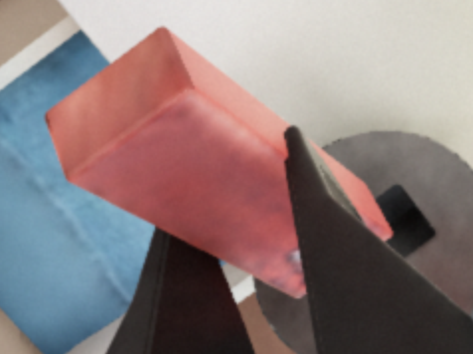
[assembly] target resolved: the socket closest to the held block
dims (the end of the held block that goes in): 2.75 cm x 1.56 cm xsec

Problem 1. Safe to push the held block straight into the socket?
No. Swing the held block's back end 5 deg right and 5 deg up in the image, pivoting on its leading end. Twist it 6 deg counterclockwise, as seen from its back end. Shift the held block 0.66 cm right and 0.07 cm up in the image. Then slide it straight in.
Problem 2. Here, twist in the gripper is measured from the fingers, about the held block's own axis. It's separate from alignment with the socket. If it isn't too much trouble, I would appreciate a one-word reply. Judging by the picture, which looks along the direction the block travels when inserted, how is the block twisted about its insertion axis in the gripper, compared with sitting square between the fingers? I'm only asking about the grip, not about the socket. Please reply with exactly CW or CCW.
CCW
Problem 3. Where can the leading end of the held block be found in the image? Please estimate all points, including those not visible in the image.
[332, 241]
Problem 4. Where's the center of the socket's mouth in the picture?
[367, 243]
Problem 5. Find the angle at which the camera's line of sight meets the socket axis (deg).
29 deg
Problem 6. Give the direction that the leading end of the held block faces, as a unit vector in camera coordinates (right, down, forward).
[0.51, 0.43, 0.75]
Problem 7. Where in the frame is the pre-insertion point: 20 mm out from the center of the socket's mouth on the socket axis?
[337, 209]
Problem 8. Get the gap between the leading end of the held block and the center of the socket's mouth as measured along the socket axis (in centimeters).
0.62 cm
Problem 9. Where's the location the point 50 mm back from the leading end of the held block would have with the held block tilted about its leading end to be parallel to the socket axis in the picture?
[241, 144]
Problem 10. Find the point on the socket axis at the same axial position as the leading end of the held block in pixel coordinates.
[359, 233]
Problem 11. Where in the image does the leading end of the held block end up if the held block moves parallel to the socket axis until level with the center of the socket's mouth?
[341, 251]
